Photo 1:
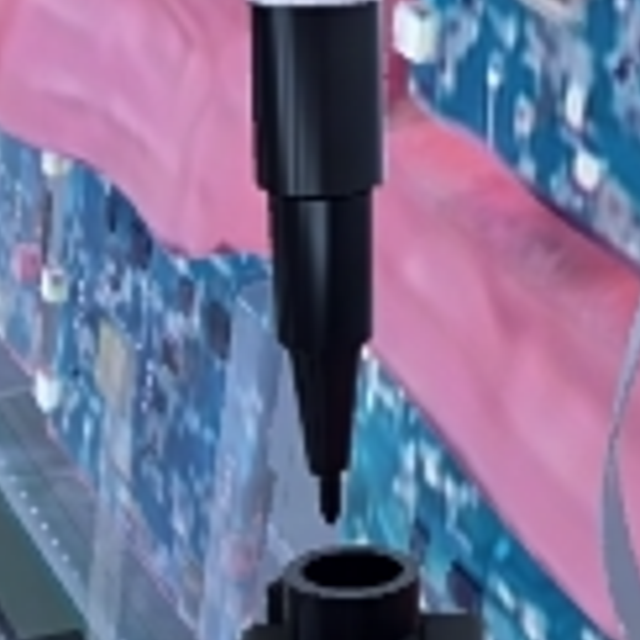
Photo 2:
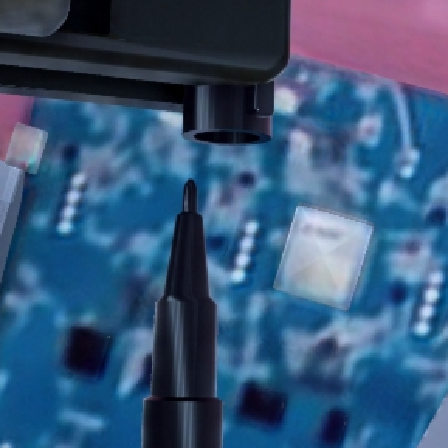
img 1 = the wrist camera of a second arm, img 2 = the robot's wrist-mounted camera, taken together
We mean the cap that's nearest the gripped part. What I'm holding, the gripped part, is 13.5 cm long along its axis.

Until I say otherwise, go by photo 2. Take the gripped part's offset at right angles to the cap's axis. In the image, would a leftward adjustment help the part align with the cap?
No
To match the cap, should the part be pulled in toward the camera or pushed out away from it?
Pushed out
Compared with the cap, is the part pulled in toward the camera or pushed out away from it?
Pulled in
